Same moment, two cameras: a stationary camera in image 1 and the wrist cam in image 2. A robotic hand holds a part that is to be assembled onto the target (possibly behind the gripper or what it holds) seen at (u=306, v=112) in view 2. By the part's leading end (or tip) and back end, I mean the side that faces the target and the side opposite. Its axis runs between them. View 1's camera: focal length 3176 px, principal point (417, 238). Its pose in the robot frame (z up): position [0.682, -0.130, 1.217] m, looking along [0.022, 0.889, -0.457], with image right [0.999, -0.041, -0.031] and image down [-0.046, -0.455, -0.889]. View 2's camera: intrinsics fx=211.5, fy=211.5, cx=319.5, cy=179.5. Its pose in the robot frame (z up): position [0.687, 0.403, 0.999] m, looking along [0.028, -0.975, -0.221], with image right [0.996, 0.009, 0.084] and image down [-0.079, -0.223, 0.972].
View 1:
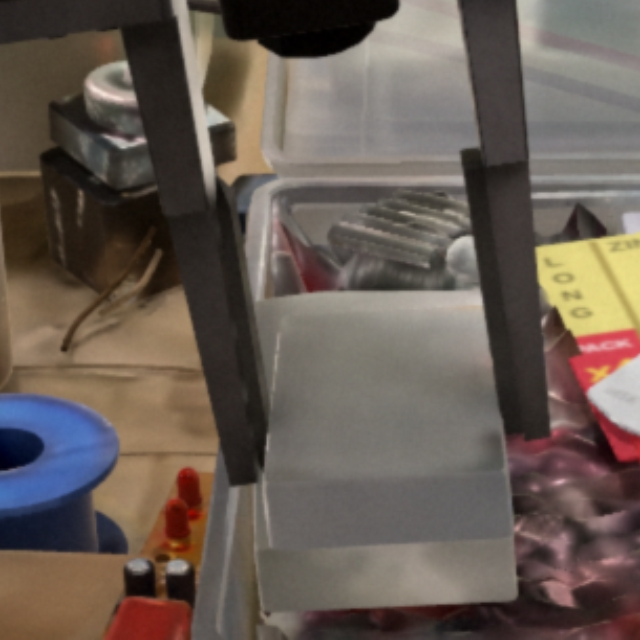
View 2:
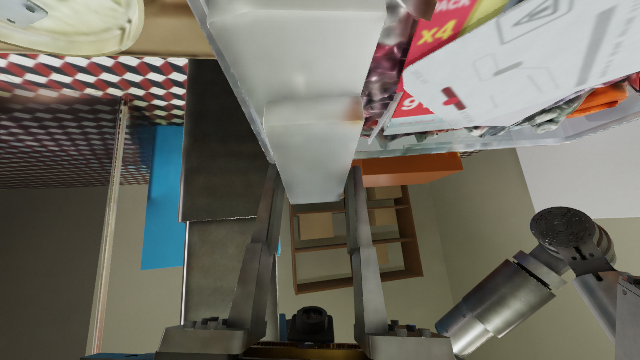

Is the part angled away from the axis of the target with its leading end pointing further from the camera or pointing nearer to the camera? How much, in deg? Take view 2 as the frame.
12° further

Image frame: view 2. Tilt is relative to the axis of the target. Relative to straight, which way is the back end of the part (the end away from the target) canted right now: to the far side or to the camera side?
Camera side

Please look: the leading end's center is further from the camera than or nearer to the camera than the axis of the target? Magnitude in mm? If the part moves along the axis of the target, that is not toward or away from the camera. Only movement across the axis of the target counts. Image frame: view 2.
30.1 mm further

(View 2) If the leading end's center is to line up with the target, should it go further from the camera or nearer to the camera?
Nearer

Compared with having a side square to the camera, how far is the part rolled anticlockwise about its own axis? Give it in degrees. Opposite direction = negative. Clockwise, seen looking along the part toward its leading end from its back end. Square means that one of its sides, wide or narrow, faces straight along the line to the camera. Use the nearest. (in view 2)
-2

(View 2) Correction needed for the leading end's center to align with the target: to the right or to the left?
Left

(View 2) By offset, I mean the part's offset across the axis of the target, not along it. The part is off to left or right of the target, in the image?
Right

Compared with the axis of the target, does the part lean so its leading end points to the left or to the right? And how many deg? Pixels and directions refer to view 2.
1° right

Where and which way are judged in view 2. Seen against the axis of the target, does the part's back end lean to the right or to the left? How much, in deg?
1° left

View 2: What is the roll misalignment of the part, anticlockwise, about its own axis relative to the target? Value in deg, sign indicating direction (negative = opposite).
-1
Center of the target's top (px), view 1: (375, 406)
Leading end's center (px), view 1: (391, 448)
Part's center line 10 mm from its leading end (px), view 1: (387, 387)
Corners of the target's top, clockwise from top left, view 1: (250, 293), (486, 282), (519, 537), (247, 551)
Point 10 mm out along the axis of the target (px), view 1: (372, 353)
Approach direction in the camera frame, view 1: [0.03, 0.89, 0.46]
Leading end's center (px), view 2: (314, 158)
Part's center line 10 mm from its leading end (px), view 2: (315, 175)
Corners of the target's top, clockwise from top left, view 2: (197, 13), (393, 2), (345, 147), (275, 152)
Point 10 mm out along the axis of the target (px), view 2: (308, 135)
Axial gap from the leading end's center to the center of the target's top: 9.7 mm
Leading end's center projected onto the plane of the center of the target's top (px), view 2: (313, 141)
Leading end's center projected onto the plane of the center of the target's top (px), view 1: (393, 501)
